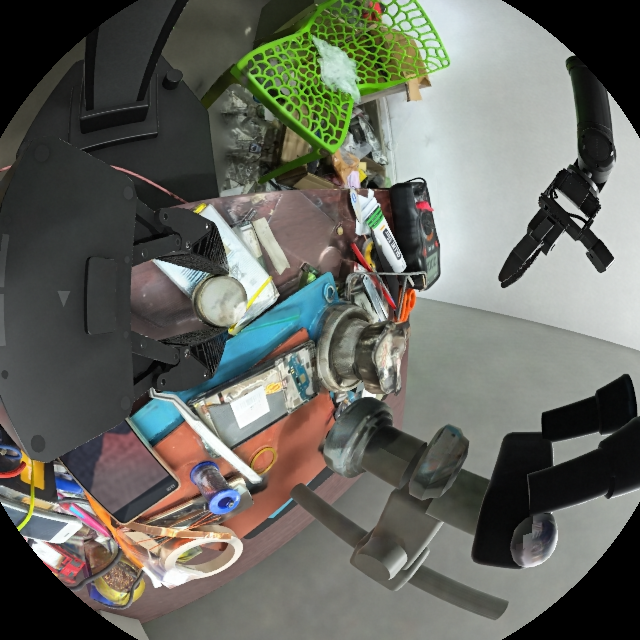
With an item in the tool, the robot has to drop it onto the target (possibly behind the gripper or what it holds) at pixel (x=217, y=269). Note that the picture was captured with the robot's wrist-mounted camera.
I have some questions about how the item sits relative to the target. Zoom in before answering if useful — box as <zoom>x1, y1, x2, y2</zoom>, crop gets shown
<zoom>80, 170, 370, 460</zoom>
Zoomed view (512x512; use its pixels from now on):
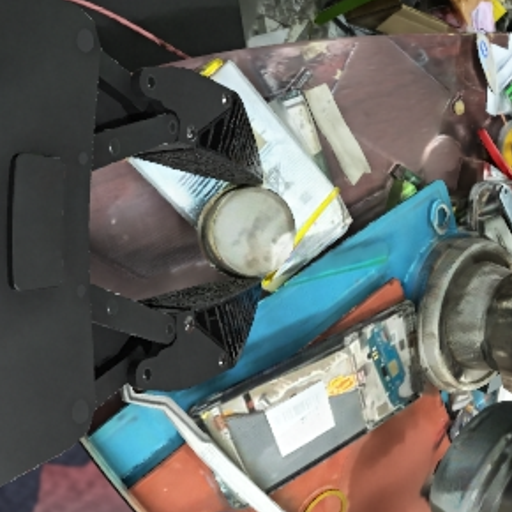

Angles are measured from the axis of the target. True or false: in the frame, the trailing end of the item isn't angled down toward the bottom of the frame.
True

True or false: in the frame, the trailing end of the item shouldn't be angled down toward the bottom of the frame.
False

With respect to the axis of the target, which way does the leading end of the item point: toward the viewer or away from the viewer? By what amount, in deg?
away, 7 degrees

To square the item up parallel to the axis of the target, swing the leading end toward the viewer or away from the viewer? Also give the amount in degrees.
toward, 7 degrees

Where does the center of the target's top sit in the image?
(242, 175)

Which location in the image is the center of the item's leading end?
(241, 231)

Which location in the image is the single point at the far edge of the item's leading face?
(282, 240)

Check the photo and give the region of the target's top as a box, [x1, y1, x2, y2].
[126, 57, 338, 286]

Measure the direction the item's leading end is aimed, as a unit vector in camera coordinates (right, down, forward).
[-0.64, -0.06, 0.77]

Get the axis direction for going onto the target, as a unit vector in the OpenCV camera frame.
[-0.70, -0.21, 0.69]

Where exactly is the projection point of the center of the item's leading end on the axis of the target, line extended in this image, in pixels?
(251, 176)

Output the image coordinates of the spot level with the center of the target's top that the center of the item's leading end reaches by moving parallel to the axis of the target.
(232, 227)
